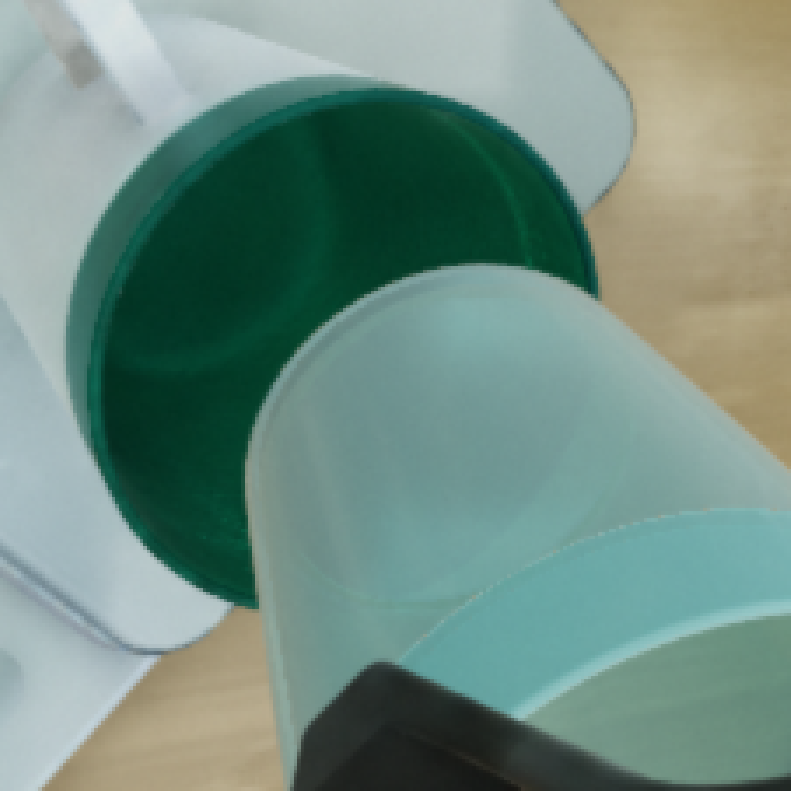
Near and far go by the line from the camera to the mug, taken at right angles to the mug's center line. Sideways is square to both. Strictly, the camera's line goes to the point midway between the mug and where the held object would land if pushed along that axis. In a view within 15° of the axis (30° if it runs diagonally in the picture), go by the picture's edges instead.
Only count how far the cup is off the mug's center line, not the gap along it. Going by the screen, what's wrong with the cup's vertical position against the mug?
It's low
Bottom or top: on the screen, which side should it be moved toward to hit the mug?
top
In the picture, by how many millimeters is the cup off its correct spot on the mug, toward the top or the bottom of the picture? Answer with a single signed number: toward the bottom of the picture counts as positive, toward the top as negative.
+1 mm
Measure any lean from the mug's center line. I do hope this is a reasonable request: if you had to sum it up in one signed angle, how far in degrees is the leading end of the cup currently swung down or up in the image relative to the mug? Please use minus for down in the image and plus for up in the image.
+13°
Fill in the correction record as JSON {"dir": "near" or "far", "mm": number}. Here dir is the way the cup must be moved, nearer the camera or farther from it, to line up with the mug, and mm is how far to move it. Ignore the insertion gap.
{"dir": "near", "mm": 12}
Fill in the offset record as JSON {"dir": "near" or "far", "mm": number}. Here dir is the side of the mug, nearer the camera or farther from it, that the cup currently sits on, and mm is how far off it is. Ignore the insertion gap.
{"dir": "far", "mm": 12}
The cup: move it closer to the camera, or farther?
Closer
